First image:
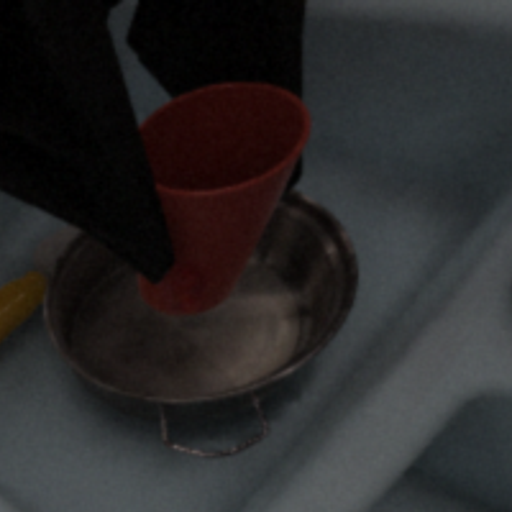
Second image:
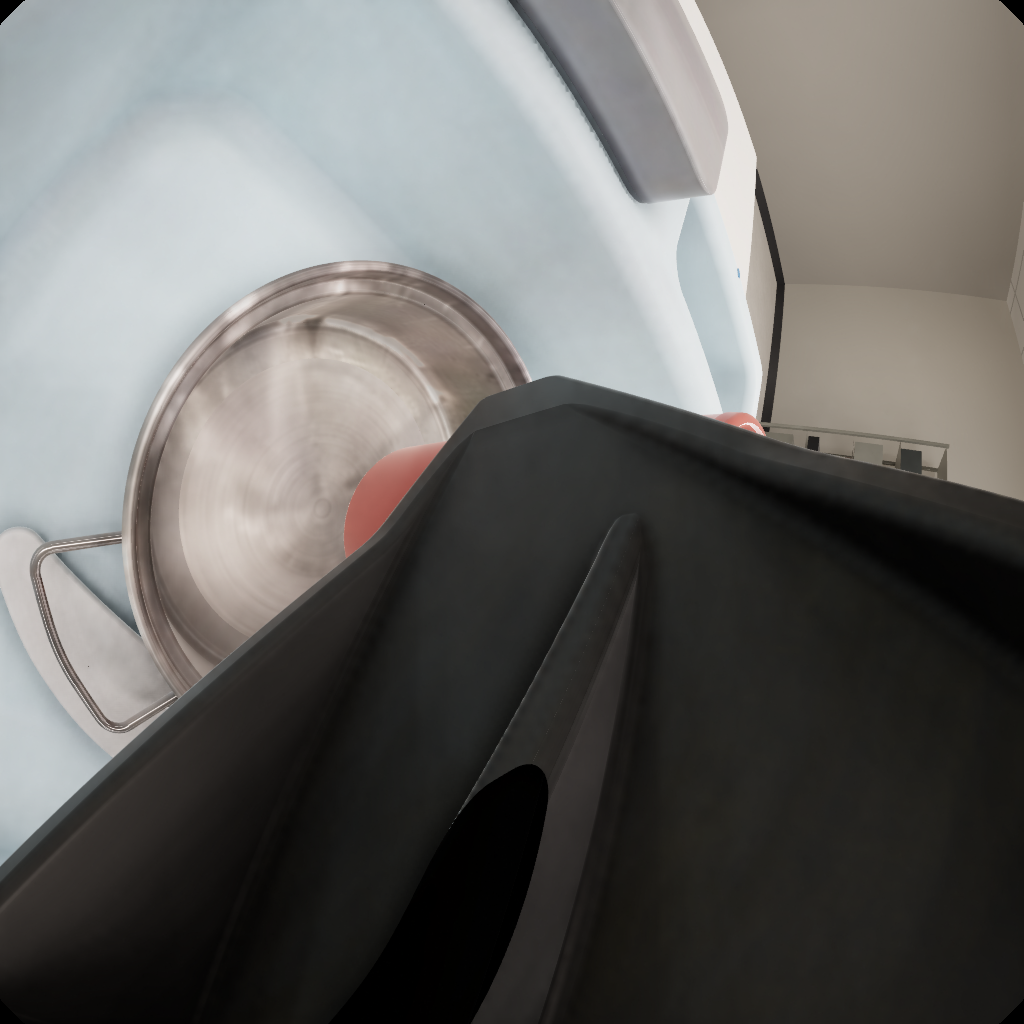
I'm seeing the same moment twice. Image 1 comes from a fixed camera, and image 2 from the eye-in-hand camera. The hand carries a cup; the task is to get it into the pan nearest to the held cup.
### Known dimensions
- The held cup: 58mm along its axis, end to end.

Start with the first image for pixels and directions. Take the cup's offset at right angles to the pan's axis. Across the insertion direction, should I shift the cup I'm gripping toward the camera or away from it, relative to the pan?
I should shift it away from the camera.

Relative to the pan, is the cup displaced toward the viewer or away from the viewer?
Toward the viewer

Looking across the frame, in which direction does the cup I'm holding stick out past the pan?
To the right.

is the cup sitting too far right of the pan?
yes

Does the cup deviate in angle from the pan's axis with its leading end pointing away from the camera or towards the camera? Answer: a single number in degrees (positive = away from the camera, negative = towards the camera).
-3

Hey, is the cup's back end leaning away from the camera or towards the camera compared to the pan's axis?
away

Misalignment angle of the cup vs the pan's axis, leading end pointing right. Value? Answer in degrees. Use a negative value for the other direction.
-1

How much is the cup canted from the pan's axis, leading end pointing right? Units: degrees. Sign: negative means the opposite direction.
-1
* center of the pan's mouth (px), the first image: [182, 283]
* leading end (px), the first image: [185, 282]
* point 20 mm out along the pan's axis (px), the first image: [188, 245]
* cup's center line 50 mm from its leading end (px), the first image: [209, 162]
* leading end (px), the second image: [414, 529]
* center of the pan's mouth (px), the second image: [397, 532]
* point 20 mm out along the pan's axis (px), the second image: [474, 553]
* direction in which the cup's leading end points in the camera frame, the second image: [-0.74, -0.12, 0.66]
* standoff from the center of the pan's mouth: 2.9 mm
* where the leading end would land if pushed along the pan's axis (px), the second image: [405, 527]
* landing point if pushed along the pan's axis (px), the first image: [184, 287]
